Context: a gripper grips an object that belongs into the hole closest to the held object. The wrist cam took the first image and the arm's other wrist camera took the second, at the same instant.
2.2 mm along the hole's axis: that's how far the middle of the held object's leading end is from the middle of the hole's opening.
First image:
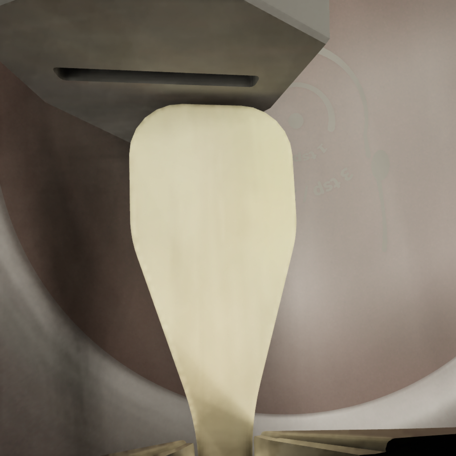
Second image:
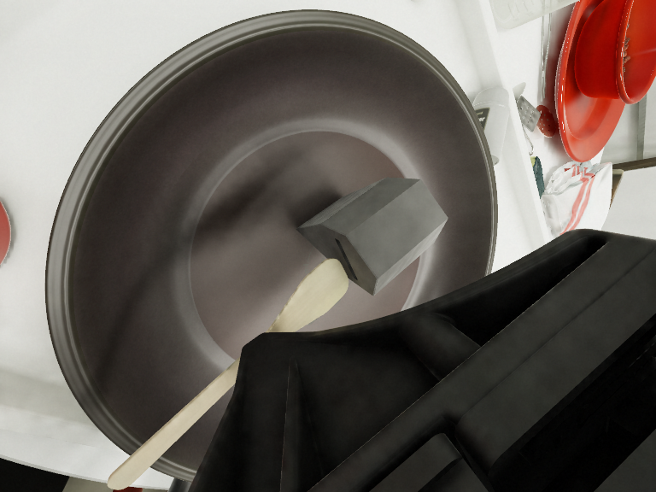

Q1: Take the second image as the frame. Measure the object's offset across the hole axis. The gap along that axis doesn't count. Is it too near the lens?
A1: No
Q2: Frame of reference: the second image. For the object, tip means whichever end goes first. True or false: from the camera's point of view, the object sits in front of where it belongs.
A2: False
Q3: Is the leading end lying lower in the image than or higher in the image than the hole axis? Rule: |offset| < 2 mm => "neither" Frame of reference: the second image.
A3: lower
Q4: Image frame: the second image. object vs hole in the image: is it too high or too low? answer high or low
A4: low
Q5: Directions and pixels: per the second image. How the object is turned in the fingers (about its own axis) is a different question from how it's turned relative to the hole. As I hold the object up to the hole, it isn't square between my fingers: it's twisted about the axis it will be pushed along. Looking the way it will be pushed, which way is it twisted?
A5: Clockwise
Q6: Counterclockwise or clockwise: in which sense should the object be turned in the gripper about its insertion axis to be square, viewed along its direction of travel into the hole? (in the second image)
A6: Counterclockwise
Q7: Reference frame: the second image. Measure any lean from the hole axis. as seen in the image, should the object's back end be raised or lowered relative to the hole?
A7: it should be raised.
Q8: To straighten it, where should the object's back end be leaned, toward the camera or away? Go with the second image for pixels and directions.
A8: It should be leaned away from the camera.
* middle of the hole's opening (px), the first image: (161, 78)
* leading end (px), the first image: (211, 106)
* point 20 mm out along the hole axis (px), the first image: (166, 207)
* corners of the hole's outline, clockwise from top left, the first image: (50, 67), (260, 75), (253, 87), (61, 80)
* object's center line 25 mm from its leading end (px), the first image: (217, 248)
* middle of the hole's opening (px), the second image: (346, 260)
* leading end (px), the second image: (343, 269)
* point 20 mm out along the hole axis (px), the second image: (318, 282)
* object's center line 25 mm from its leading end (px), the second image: (312, 298)
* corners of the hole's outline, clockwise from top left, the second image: (334, 237), (338, 240), (358, 281), (353, 277)
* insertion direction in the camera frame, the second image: [0.77, -0.58, 0.26]
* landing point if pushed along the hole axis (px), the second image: (346, 267)
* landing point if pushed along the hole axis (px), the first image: (211, 93)
